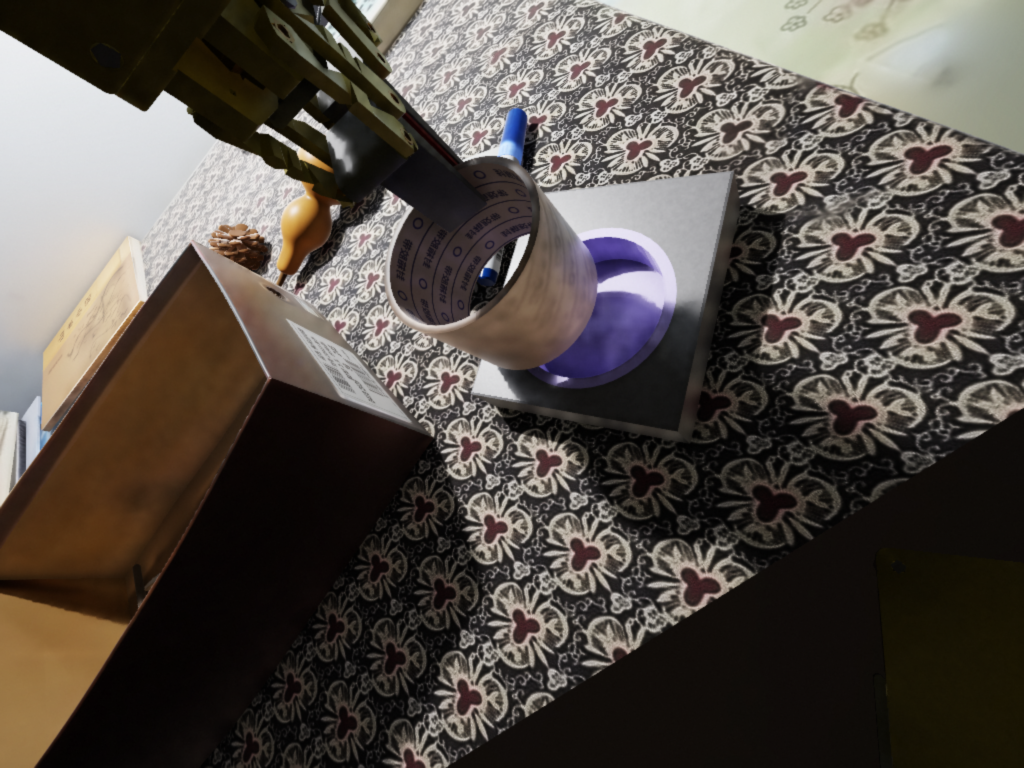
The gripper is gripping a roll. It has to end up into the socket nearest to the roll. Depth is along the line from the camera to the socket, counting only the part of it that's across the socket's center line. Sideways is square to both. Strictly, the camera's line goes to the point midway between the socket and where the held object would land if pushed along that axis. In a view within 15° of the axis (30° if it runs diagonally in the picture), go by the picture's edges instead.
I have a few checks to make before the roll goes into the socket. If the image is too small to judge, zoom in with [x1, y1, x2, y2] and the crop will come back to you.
[330, 90, 730, 490]
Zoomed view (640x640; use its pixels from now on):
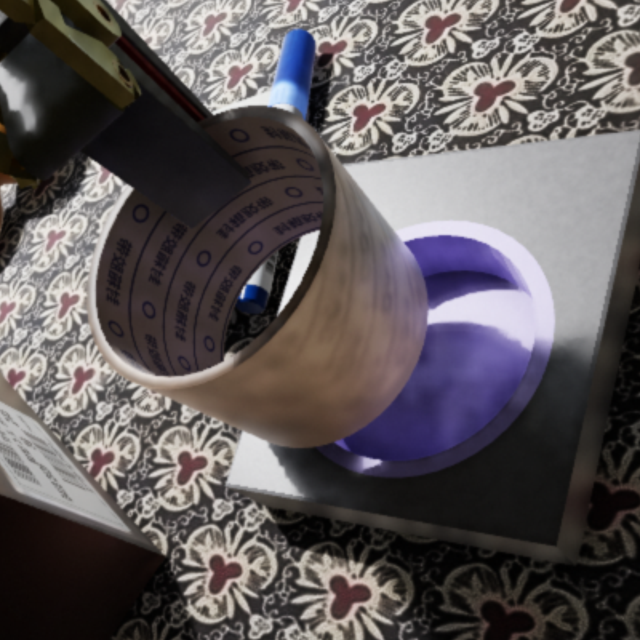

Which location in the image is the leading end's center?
[314, 331]

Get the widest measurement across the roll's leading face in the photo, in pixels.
244 px

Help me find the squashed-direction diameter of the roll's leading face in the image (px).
194 px

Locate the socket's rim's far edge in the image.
[342, 280]

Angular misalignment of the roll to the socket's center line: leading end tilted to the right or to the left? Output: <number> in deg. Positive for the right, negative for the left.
3

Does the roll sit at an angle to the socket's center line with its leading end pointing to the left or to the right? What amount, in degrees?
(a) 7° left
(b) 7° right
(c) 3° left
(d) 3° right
d

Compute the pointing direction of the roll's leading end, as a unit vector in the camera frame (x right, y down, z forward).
[0.51, 0.21, 0.83]

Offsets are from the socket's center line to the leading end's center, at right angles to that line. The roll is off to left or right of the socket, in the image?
Left

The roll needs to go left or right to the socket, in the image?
Right

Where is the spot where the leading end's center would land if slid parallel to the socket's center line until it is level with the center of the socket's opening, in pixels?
[335, 351]

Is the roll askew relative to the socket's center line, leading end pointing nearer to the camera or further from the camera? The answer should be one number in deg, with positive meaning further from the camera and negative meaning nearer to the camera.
4

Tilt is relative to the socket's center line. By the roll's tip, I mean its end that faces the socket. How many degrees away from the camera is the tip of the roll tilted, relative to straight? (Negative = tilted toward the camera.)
4°

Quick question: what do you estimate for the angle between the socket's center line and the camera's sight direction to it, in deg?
35°

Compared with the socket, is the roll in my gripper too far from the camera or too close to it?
It's too far from the camera.

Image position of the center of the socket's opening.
[409, 344]

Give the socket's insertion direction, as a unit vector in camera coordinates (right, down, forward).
[0.51, 0.30, 0.81]

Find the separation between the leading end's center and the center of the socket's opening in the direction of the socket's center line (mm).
15.3 mm

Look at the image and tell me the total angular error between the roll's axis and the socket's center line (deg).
5°
